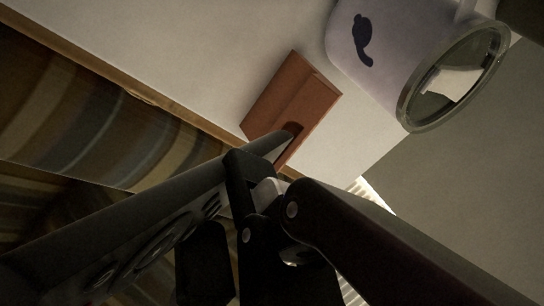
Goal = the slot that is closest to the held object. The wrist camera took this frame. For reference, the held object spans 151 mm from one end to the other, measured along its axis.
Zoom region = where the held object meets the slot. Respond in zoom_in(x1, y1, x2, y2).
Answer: zoom_in(70, 0, 350, 280)
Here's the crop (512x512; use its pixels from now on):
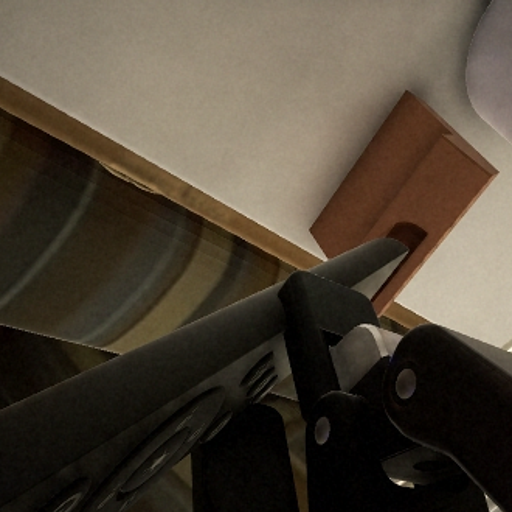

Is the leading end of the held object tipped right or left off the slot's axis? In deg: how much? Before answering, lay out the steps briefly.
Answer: Leading end at x=363, y=276
50 mm back along its center line: x=296, y=317
If it were straight, that would be at x=300, y=319
The difference has a component of 3.8 px left
At about 3.4 px/mm, that's 3.8 / 3.4 = 1.1 mm
Its back end leans asin(1.1 / 50) = 1° that way, so its leading end points right
=> 1° right

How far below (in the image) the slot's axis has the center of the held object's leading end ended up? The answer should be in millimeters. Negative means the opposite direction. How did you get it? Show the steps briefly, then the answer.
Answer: Leading end at x=363, y=276, slot at x=385, y=257
Gap along the axis ≈ 42.7 mm
Pushed straight in, it lands at x=398, y=253
Its miss has a component of 4.8 px up in the image
Scale that way ≈ 2.35 px/mm
Offset = 4.8 / 2.35 = 2.0 mm
=> -2.0

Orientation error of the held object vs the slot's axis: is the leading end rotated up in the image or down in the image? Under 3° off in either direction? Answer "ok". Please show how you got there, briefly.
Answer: Leading end at x=363, y=276
50 mm back along its center line: x=296, y=317
If it were straight, that would be at x=300, y=319
The difference has a component of 0.7 px up in the image
At about 3.58 px/mm, that's 0.7 / 3.58 = 0.2 mm
Its back end leans asin(0.2 / 50) = 0° that way
=> ok
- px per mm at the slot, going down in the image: 2.3
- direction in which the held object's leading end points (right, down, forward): [0.35, -0.22, 0.91]
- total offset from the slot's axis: 6.1 mm
